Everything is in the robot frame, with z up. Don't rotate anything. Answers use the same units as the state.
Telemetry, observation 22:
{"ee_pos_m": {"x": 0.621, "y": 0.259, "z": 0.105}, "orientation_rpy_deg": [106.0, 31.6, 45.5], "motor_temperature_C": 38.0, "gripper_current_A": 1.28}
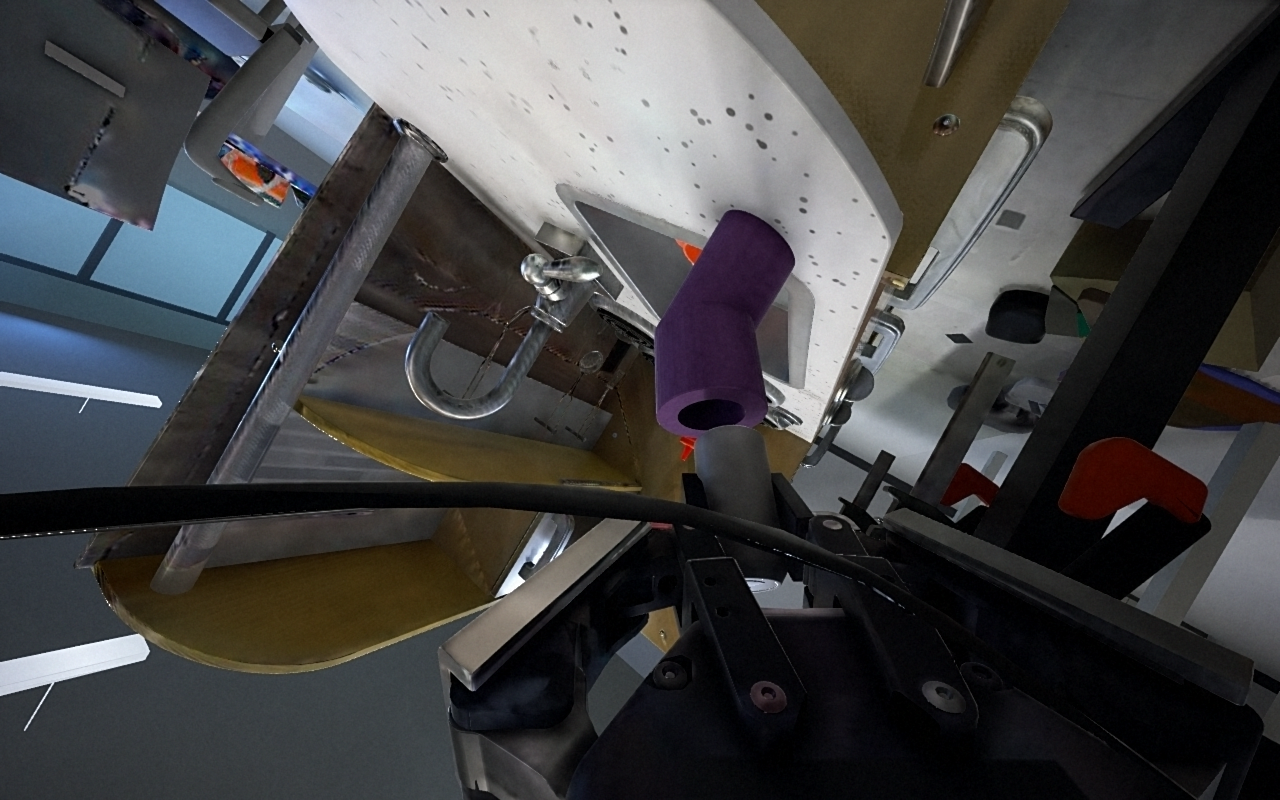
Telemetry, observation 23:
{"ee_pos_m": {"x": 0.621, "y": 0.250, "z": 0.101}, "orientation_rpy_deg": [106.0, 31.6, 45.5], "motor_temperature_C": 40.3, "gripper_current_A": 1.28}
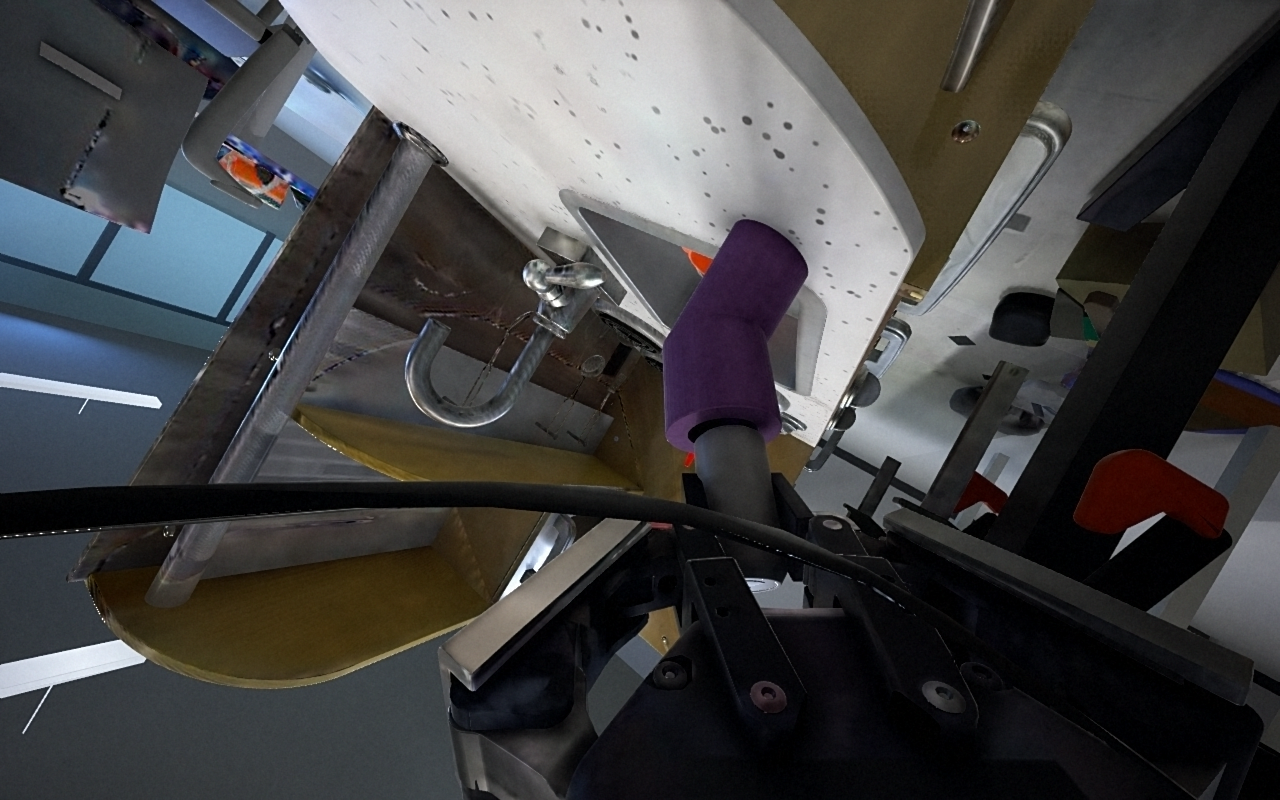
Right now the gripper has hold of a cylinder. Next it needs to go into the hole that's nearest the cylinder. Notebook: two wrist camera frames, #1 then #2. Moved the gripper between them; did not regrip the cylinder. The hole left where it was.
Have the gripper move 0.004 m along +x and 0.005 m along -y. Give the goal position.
{"x": 0.625, "y": 0.245, "z": 0.101}
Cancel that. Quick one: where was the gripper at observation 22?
{"x": 0.621, "y": 0.259, "z": 0.105}
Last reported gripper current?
1.28 A
